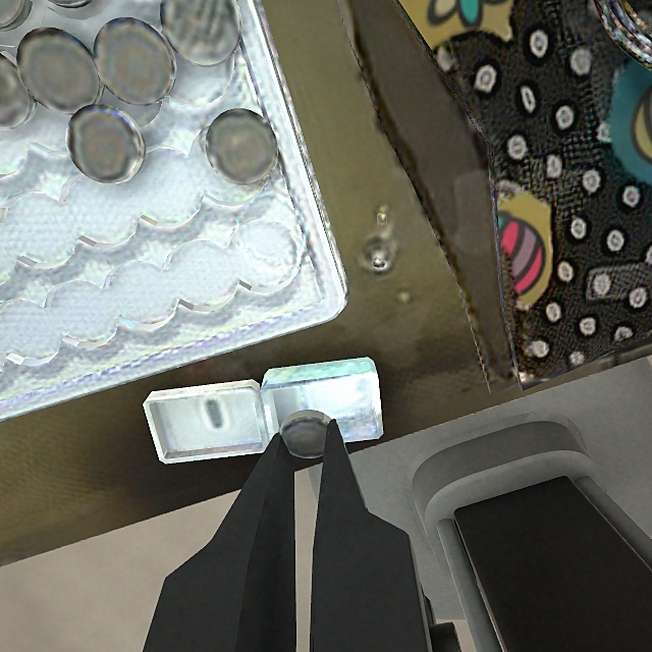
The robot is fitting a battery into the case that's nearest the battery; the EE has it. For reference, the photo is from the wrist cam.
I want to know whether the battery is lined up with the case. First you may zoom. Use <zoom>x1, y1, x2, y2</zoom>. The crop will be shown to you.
<zoom>210, 290, 440, 520</zoom>
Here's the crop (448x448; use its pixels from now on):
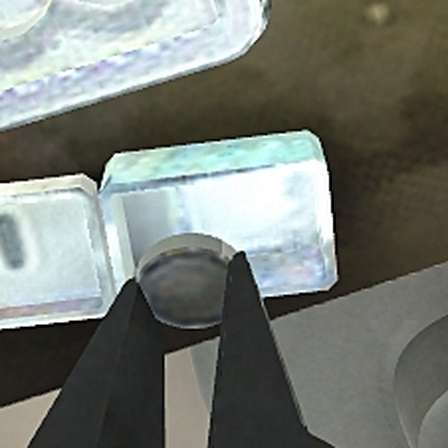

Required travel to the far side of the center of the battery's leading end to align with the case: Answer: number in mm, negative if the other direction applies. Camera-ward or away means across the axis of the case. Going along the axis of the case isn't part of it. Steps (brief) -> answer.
Leading end at (192,269), case at (220,238)
Gap along the axis ≈ 13.1 mm
Pushed straight in, it lands at (194,208)
Its miss has a component of 29.6 px to the near side
Scale that way ≈ 7.37 px/mm
Offset = 29.6 / 7.37 = 4.0 mm
Answer: 4.0

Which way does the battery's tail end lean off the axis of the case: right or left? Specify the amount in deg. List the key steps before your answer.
Leading end at (192,269)
10 mm back along its center line: (189,344)
If it were straight, that would be at (190,327)
The difference has a component of 0.6 px left
At about 10.49 px/mm, that's 0.6 / 10.49 = 0.1 mm
Its tail end leans asin(0.1 / 10) = 1° that way, so its leading end points right
Answer: 1° left

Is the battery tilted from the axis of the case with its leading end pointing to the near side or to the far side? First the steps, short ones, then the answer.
If it were straight, the battery would be seen about 32° from end-on
It's seen about 44° from end-on
Its tail end leans 44 - 32 = 12° to the far side, so its leading end points to the near side
Answer: near side

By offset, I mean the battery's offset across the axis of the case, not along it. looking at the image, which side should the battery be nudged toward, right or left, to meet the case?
right

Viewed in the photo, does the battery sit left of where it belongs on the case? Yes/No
Yes

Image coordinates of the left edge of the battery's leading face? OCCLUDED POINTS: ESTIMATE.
(137,269)

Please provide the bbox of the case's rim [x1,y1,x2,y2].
[109, 168, 327, 304]

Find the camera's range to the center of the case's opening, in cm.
10.9 cm

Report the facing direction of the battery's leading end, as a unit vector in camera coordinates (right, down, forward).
[-0.01, -0.52, 0.85]

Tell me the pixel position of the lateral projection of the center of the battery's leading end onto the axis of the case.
(222,302)
